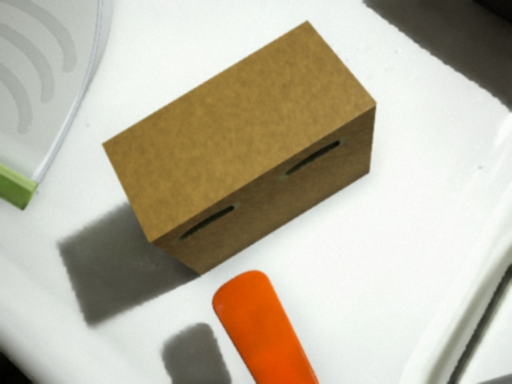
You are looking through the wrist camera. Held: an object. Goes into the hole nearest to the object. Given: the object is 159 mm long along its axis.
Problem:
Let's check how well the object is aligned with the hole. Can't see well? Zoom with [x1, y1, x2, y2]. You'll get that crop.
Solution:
[100, 134, 350, 384]
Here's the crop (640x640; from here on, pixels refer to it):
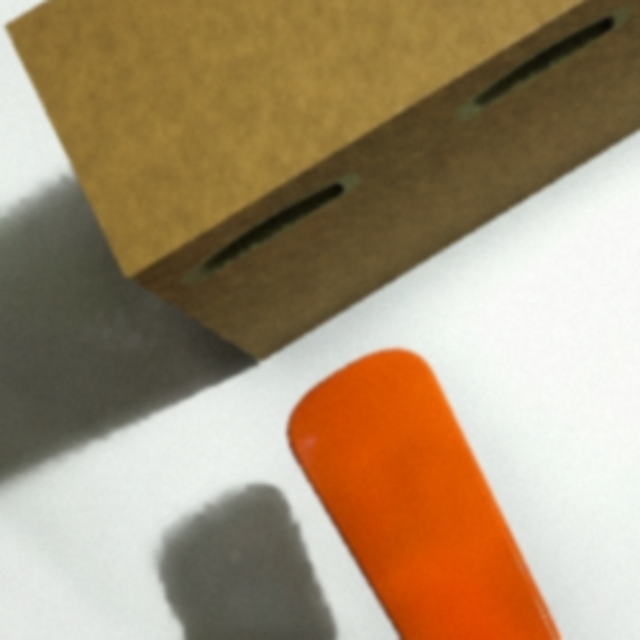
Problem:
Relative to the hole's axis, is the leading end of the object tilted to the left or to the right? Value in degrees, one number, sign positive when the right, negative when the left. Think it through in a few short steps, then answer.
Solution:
Leading end at (340, 369)
30 mm back along its center line: (443, 565)
If it were straight, that would be at (446, 562)
The difference has a component of 3.9 px to the left
At about 7.63 px/mm, that's 3.9 / 7.63 = 0.5 mm
Its rear end leans asin(0.5 / 30) = 1° that way, so its leading end points to the right
So: 1
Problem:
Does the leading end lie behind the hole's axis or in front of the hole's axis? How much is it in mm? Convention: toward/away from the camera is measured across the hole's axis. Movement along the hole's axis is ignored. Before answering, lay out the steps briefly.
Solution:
Leading end at (340, 369), hole at (269, 227)
Gap along the axis ≈ 20.0 mm
Pushed straight in, it lands at (277, 255)
Its miss has a component of 27.7 px away from the viewer
Scale that way ≈ 2.63 px/mm
Offset = 27.7 / 2.63 = 10.5 mm
So: behind, 10.5 mm
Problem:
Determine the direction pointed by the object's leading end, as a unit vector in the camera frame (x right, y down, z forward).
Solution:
[-0.47, -0.79, 0.39]
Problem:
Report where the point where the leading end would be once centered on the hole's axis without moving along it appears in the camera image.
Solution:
(336, 347)
